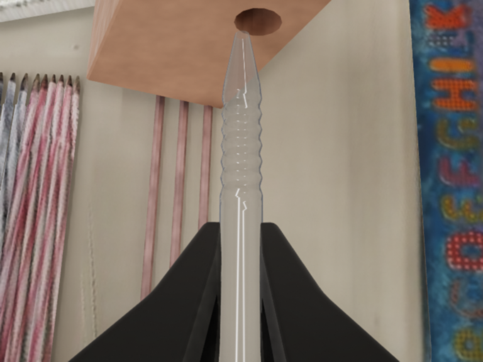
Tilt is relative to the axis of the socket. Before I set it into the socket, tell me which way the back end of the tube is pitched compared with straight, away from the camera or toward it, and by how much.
Toward the camera by 1.9°
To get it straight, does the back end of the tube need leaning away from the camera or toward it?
Away from the camera
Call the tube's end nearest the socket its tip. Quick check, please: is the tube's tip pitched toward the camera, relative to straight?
No
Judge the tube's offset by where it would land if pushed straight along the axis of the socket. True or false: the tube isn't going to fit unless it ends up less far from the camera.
True
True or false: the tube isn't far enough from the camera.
False
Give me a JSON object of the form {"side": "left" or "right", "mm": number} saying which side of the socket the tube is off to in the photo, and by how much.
{"side": "left", "mm": 3.9}
